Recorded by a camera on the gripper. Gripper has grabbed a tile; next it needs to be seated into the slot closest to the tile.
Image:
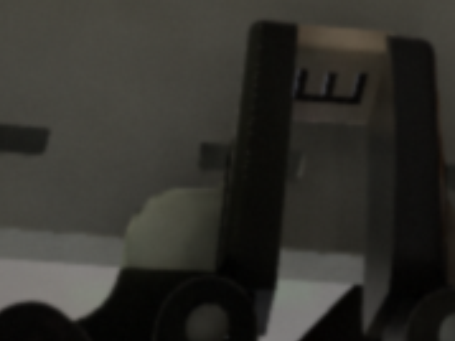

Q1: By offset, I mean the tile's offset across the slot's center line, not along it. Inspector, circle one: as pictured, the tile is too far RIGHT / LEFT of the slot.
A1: Right
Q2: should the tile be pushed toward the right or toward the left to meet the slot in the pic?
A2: toward the left
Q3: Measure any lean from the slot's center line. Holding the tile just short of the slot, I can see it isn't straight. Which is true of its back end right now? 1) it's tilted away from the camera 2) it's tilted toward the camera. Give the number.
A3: 1
